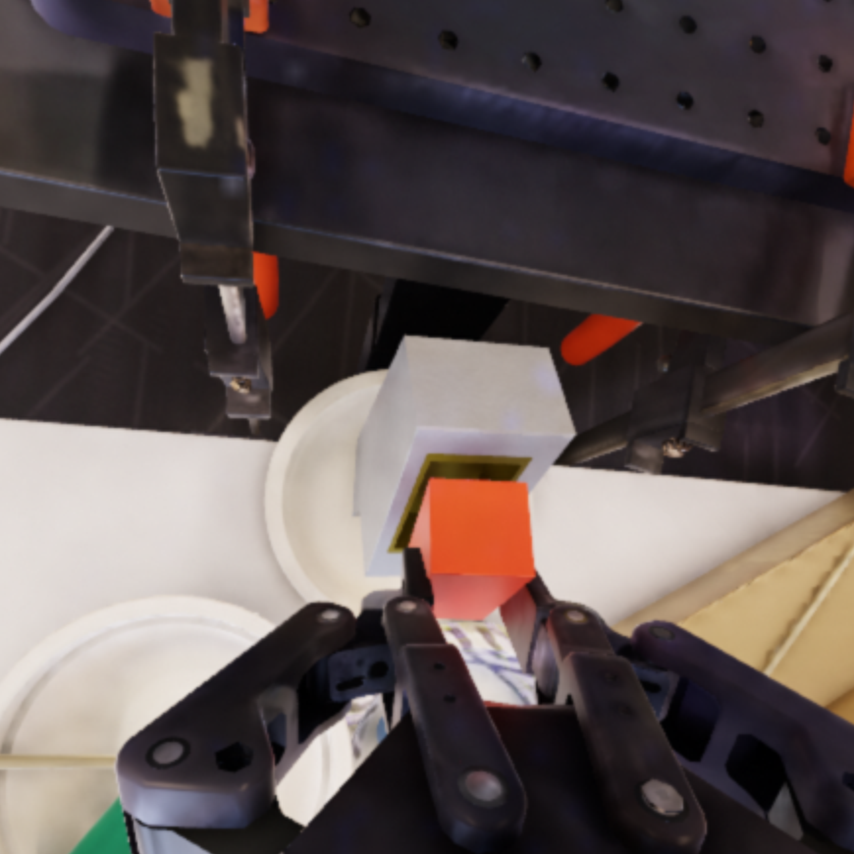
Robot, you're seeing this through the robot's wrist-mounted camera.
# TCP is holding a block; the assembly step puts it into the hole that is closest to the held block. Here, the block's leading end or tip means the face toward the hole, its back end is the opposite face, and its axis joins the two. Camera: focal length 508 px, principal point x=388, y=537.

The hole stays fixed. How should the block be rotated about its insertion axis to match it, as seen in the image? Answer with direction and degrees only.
clockwise 7 degrees
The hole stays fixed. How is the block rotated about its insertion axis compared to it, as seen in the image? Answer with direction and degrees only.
counterclockwise 7 degrees
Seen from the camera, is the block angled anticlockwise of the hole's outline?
Yes
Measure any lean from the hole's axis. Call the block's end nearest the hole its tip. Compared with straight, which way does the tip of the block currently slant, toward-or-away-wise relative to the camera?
Toward the camera
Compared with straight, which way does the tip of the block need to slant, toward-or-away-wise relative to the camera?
Away from the camera
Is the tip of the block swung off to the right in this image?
Yes.
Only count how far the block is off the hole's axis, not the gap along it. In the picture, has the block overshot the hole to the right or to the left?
It has overshot to the right.
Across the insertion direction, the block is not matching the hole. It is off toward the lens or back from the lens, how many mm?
Toward the lens, 8.4 mm.
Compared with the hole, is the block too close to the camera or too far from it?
Too close
